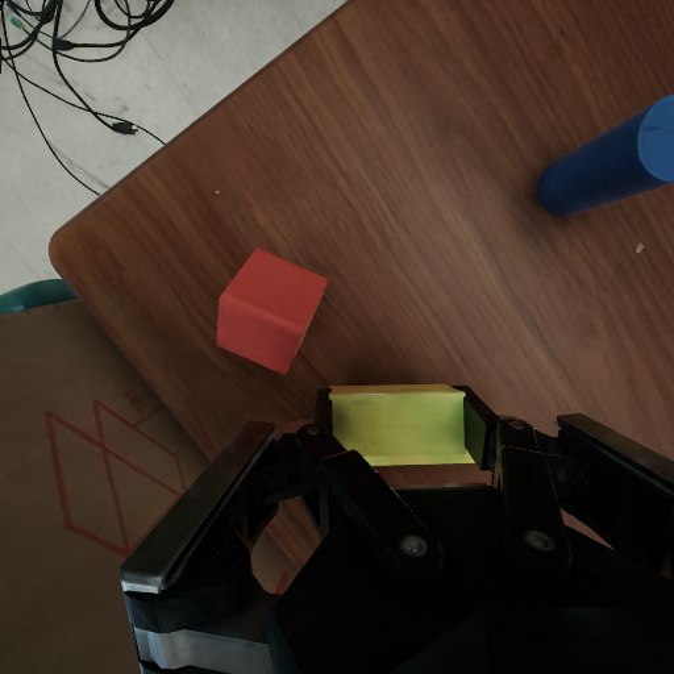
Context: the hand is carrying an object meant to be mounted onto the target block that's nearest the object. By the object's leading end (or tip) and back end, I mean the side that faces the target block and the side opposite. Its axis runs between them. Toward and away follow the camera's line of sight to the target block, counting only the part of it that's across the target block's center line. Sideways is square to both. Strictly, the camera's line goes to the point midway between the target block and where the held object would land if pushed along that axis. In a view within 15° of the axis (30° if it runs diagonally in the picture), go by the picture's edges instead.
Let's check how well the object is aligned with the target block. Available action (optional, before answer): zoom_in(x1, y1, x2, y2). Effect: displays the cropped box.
zoom_in(210, 260, 620, 670)
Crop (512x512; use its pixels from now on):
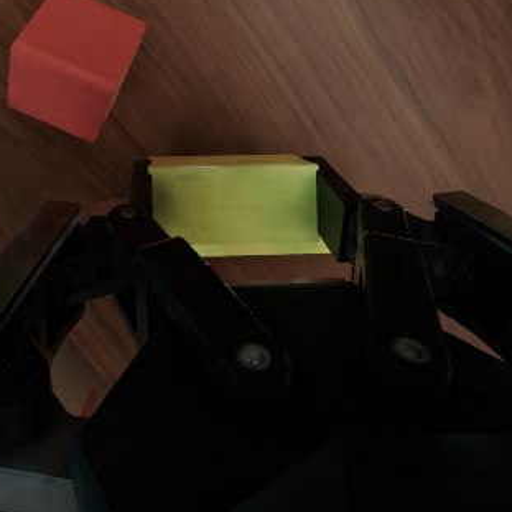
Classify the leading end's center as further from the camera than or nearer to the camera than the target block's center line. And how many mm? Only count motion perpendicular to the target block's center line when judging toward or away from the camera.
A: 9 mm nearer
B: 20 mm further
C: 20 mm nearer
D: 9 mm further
C
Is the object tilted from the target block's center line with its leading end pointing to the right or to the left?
left
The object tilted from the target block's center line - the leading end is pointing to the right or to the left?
left
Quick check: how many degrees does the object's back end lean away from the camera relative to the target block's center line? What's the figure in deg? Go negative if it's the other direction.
-7
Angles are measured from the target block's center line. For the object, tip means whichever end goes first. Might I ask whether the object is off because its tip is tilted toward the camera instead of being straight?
No
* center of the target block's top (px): (240,224)
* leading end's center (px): (220,188)
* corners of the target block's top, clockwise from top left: (135,194), (345,189), (342,254), (137,259)
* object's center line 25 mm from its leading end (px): (232,204)
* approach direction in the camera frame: [-0.01, -0.14, 0.99]
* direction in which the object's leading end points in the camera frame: [-0.02, -0.01, 1.00]
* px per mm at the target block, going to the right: 2.3
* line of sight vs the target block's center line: 27°
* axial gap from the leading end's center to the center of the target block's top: 4 mm
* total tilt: 8°
